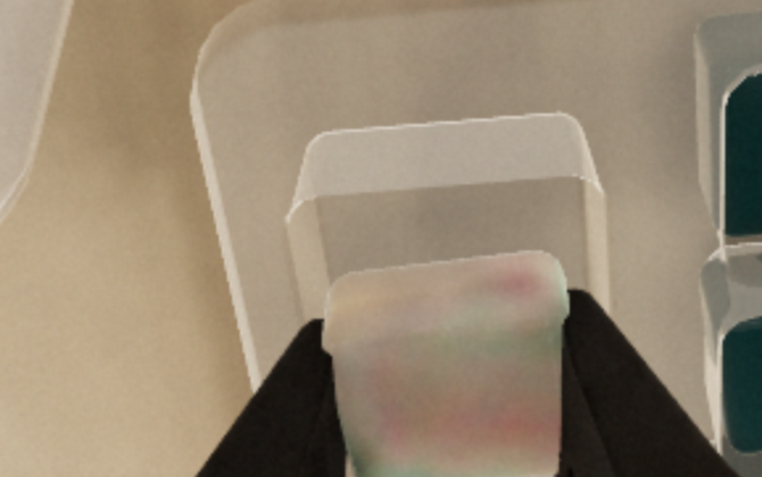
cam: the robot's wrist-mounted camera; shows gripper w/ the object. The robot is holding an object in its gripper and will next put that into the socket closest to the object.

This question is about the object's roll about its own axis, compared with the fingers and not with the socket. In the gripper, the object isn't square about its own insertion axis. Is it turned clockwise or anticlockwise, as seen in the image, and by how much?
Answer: anticlockwise, 7°

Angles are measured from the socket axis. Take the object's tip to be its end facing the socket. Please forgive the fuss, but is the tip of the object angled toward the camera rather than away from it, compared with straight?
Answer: No

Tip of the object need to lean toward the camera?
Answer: Yes

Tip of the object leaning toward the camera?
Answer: No

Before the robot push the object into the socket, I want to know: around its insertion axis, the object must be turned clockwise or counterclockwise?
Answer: Clockwise
